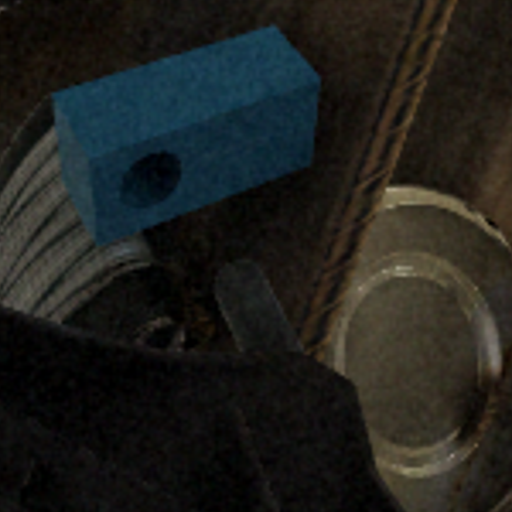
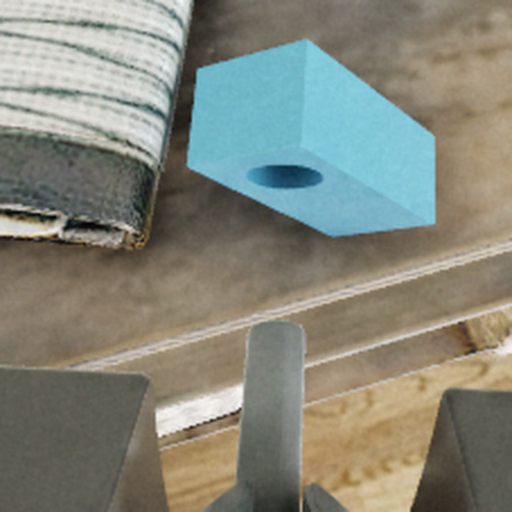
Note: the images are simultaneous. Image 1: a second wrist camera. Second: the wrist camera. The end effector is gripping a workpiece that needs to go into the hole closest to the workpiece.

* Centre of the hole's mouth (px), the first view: x=151, y=180
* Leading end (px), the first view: x=235, y=276
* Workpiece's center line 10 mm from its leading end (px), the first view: x=252, y=312
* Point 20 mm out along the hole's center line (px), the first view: x=191, y=246
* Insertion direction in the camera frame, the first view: [-0.50, -0.55, 0.67]
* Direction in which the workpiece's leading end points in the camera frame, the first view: [-0.39, -0.50, 0.78]
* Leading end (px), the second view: x=277, y=325
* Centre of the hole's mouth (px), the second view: x=284, y=177
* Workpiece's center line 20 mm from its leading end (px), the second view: x=270, y=431
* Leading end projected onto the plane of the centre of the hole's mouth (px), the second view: x=285, y=187
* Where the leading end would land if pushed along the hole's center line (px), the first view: x=175, y=183
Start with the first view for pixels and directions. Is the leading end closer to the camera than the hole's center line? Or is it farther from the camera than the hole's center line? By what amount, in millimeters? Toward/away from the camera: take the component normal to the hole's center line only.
5.3 mm farther
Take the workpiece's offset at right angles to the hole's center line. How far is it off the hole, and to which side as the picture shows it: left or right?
4.0 mm to the right
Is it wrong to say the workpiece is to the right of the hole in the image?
No
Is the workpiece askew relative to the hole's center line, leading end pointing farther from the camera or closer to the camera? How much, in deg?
8.3° farther
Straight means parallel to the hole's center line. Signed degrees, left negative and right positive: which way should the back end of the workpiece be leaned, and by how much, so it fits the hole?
+5.1°
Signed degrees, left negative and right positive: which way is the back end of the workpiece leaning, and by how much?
-5.1°
